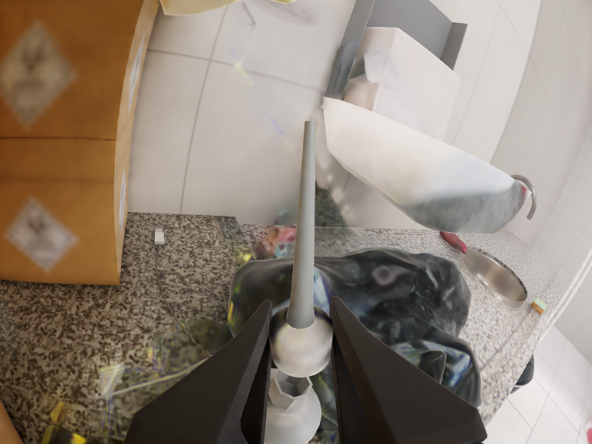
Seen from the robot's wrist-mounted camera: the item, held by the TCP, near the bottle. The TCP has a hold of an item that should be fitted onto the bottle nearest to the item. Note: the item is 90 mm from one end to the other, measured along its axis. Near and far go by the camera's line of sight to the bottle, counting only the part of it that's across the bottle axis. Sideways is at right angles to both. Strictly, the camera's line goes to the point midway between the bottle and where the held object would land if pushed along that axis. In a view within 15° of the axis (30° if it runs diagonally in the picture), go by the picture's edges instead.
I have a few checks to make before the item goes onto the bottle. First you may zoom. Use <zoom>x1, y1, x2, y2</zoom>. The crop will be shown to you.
<zoom>200, 204, 440, 444</zoom>
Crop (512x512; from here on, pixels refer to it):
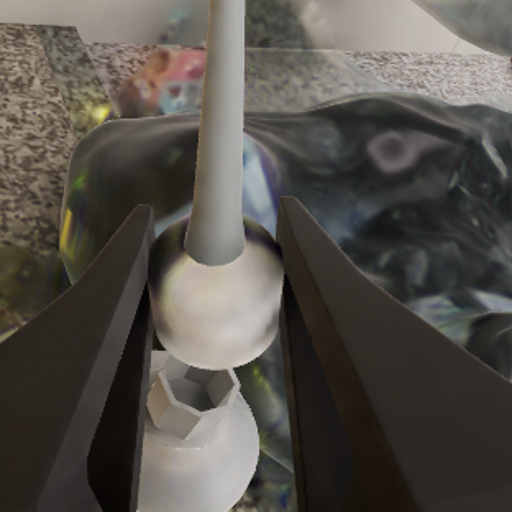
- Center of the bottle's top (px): [200, 380]
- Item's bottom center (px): [216, 317]
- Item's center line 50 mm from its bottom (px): [212, 119]
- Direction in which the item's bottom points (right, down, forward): [0.02, 0.88, 0.47]
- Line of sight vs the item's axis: 35 deg
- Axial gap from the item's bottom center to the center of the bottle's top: 27.5 mm
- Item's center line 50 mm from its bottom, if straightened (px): [320, 129]
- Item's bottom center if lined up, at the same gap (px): [240, 320]
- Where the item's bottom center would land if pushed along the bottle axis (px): [179, 378]

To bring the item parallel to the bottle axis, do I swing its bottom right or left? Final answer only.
Left

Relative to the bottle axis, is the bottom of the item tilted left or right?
Right

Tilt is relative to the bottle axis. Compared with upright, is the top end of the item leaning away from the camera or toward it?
toward

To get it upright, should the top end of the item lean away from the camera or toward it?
away

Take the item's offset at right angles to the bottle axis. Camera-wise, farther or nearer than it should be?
Nearer

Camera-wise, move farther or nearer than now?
Farther
